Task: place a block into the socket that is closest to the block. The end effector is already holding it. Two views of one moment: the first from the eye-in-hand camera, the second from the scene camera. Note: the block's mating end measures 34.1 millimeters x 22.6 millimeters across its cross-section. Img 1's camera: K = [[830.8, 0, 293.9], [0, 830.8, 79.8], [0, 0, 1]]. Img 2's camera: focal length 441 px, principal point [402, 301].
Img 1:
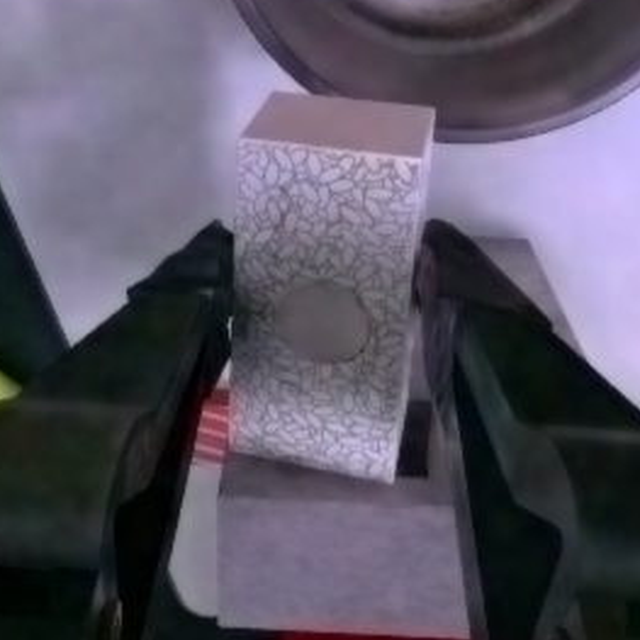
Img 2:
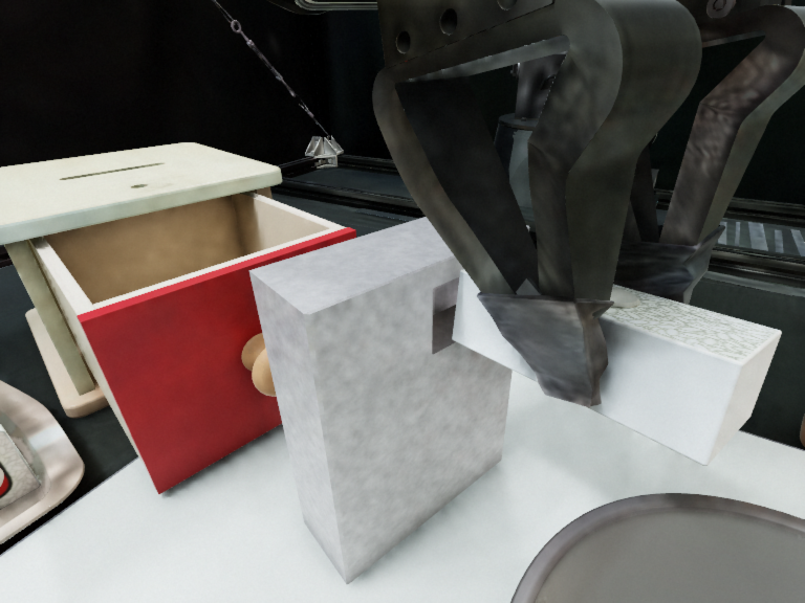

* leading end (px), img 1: [320, 426]
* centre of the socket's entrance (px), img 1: [355, 433]
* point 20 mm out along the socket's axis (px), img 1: [359, 351]
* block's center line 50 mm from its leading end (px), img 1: [327, 219]
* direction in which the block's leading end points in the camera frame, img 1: [-0.02, 0.93, 0.37]
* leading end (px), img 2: [491, 298]
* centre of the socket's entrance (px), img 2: [472, 303]
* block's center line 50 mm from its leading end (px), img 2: [649, 355]
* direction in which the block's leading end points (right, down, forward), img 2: [-0.63, -0.29, 0.72]
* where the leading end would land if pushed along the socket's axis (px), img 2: [487, 296]
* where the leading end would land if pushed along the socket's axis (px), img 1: [320, 431]
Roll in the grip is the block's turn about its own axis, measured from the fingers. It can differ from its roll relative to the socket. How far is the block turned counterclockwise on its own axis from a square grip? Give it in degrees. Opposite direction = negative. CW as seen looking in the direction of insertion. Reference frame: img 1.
-11
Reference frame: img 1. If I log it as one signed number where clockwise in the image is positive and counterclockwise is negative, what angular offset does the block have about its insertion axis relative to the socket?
12°
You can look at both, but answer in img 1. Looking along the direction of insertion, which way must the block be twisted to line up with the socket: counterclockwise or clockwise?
counterclockwise
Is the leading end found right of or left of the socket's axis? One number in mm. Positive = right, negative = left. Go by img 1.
-7.5
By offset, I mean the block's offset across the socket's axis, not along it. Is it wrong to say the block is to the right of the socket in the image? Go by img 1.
Yes
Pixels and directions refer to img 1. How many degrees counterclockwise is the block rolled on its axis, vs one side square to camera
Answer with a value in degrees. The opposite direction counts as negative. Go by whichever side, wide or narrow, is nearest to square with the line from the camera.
-11
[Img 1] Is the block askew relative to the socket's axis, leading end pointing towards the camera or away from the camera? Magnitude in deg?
away, 5°
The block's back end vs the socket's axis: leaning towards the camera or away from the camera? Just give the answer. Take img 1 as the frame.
towards
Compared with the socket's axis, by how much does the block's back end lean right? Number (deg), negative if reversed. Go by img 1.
0
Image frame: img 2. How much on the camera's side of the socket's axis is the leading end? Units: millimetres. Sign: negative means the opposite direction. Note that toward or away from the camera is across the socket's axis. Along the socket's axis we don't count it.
-6.2
